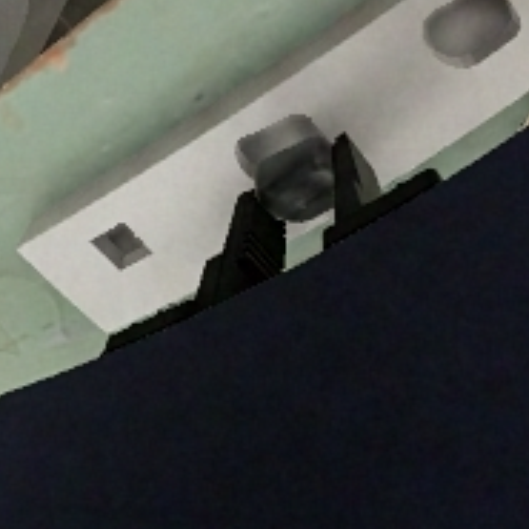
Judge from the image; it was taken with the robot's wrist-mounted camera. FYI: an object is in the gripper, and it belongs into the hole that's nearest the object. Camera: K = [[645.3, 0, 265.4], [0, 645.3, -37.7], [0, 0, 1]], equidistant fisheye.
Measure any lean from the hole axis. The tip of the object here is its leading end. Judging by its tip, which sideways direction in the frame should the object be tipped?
Right
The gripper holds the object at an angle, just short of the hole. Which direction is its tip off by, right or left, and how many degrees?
Left, 5.1 degrees
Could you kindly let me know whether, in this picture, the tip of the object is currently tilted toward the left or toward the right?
The tip is tilted toward the left.
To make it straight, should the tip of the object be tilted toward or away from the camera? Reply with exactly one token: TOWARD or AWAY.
AWAY
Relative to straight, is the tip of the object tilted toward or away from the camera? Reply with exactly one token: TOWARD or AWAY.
TOWARD
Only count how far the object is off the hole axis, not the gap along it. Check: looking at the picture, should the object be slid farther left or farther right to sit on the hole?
Farther left
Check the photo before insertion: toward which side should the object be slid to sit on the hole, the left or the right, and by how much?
The left, 5.1 mm
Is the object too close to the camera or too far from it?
Too far
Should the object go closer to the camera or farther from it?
Closer
